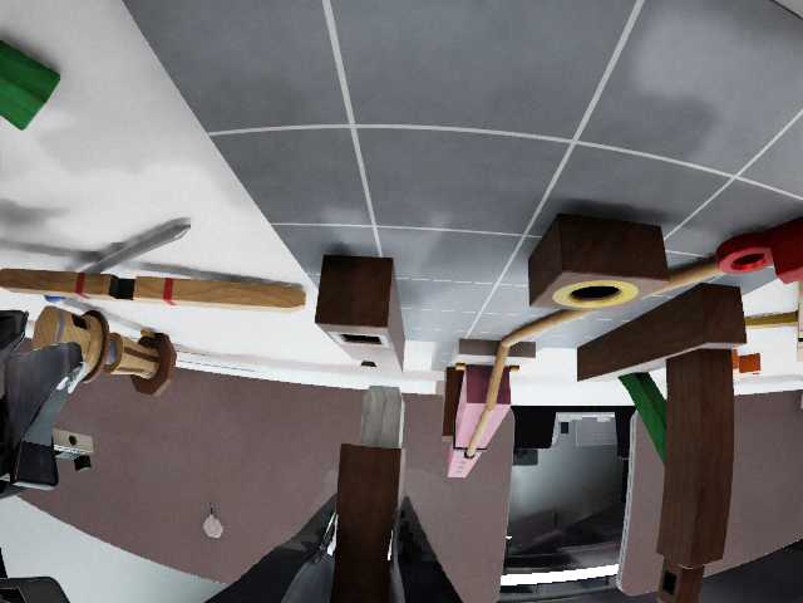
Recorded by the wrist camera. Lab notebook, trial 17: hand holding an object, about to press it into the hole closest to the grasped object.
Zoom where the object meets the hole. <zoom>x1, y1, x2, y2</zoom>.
<zoom>220, 270, 510, 560</zoom>
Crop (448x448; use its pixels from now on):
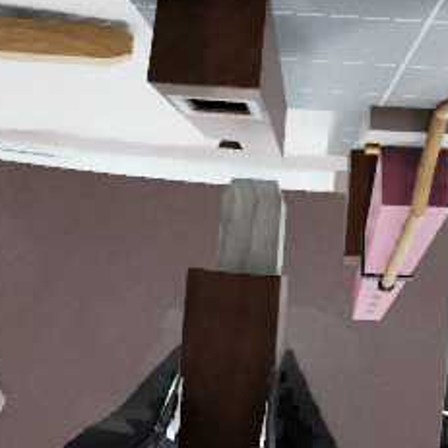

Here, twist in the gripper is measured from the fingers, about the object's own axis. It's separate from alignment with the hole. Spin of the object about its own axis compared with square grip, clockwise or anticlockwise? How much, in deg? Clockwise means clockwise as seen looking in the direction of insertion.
2° anticlockwise

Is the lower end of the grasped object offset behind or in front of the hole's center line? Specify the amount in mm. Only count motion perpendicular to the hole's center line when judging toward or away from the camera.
2 mm in front

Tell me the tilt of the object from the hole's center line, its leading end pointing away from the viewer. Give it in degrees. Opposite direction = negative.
4

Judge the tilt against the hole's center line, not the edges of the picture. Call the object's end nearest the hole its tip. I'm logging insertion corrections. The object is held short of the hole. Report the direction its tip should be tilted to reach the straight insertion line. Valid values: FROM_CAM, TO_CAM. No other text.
TO_CAM

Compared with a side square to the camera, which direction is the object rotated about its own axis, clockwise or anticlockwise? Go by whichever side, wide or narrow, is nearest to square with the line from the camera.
Anticlockwise

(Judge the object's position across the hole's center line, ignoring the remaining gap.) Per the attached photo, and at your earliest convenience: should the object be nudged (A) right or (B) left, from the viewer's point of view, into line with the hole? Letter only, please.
B

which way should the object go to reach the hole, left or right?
left

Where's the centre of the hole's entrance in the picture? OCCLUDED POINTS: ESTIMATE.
[217, 108]

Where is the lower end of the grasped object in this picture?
[257, 182]

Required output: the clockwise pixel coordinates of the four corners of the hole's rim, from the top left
[179, 98], [244, 102], [251, 116], [193, 112]

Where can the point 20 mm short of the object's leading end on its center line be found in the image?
[248, 295]

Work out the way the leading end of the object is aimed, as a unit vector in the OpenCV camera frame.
[0.07, -0.93, 0.35]

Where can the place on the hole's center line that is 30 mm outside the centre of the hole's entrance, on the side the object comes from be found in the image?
[202, 272]

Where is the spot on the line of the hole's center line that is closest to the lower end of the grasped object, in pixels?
[210, 179]

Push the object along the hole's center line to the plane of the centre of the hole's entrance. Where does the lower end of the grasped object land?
[263, 110]

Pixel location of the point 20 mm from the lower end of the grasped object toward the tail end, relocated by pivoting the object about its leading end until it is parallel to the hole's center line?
[248, 294]
